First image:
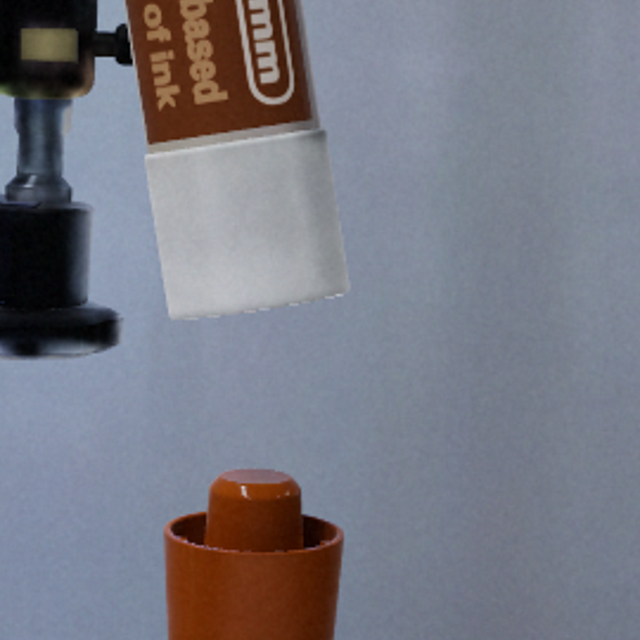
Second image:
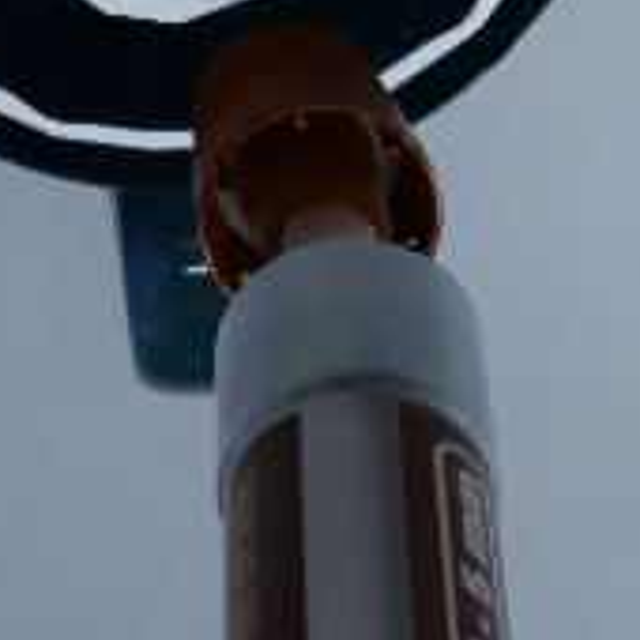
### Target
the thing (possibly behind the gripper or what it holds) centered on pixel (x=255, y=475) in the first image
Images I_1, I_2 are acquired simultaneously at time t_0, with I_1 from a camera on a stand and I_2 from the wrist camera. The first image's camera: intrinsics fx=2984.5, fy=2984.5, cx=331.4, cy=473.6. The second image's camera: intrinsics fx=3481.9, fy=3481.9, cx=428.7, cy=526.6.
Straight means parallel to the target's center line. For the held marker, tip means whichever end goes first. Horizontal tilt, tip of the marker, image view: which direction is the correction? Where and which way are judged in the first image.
Left

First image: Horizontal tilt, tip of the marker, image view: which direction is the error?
Right

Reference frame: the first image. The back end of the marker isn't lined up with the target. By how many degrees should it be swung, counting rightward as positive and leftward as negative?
+10.4°

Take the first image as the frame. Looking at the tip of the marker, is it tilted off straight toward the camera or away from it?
Toward

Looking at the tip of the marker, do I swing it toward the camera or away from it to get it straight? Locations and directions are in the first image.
Away

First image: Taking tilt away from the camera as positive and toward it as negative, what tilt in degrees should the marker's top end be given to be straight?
-6.5°
